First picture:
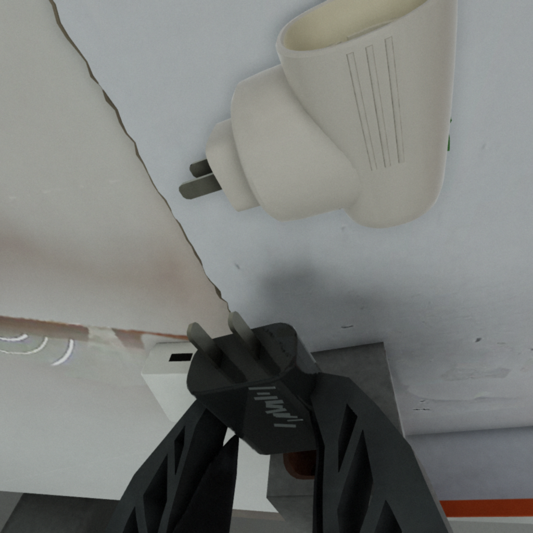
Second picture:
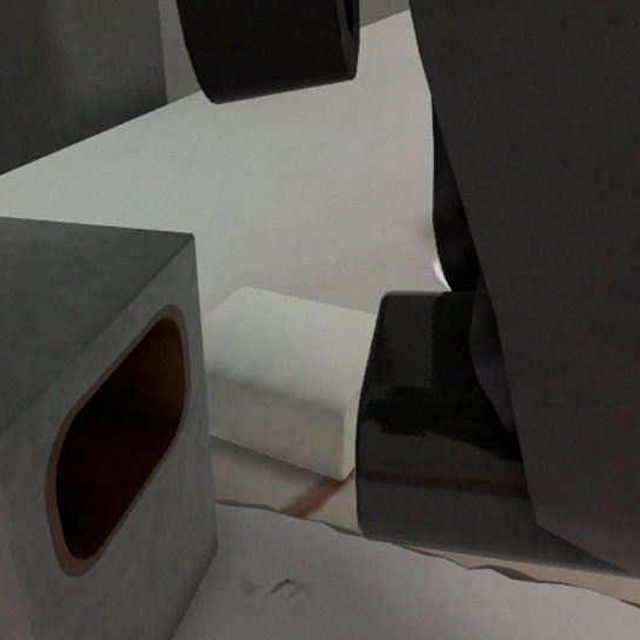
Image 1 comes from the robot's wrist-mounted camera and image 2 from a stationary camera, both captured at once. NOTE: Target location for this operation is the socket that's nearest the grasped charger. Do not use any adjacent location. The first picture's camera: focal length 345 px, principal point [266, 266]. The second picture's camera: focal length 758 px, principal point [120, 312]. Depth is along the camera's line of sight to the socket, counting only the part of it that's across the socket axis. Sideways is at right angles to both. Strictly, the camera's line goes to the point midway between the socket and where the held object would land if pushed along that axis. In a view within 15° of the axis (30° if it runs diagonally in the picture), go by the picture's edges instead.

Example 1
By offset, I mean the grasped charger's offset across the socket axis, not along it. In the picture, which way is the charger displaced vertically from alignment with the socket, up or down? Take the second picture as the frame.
Up
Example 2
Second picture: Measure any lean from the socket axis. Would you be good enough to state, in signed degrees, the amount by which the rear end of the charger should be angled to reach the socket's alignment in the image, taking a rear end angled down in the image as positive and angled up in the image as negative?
+6.1°
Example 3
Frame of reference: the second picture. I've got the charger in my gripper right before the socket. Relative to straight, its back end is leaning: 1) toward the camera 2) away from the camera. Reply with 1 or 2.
2
